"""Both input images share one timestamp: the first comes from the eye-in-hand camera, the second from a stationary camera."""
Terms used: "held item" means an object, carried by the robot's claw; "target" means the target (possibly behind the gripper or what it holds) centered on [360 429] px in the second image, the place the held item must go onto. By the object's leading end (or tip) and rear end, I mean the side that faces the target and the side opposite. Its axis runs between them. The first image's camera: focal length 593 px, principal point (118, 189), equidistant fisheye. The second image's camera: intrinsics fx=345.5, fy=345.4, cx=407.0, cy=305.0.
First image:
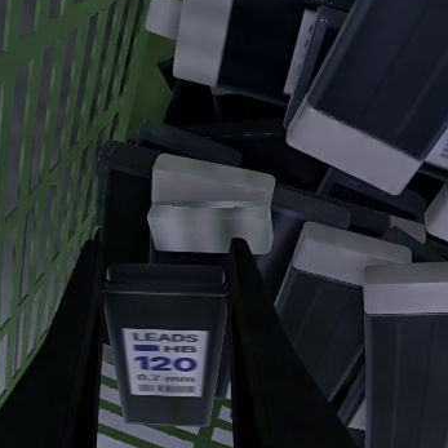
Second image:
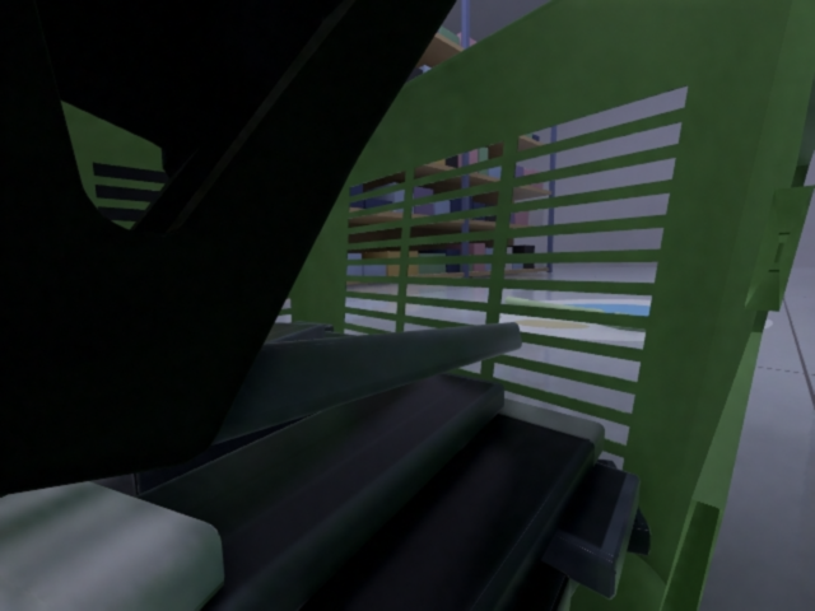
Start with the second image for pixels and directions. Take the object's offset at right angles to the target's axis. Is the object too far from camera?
No
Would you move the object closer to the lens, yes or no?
No
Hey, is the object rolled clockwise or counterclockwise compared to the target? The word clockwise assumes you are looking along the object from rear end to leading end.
Counterclockwise
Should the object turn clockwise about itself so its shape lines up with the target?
Yes
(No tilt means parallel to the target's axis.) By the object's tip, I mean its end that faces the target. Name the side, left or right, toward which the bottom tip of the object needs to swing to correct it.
left
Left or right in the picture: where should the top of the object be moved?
Right
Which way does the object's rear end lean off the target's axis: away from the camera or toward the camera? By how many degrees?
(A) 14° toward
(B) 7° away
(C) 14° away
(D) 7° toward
C
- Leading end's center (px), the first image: (167, 349)
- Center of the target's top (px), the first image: (193, 321)
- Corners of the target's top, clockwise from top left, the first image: (149, 207), (265, 232), (224, 402), (142, 381)
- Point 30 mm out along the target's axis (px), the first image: (167, 397)
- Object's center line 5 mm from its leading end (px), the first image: (166, 363)
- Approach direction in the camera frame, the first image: [0.33, -0.60, 0.73]
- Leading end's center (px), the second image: (383, 377)
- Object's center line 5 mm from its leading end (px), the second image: (380, 353)
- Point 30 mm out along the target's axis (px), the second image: (355, 290)
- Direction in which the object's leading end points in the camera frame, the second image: [0.14, 0.98, -0.11]
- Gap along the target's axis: 12.0 mm
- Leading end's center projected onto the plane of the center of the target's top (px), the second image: (385, 432)
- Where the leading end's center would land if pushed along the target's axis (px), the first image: (177, 320)
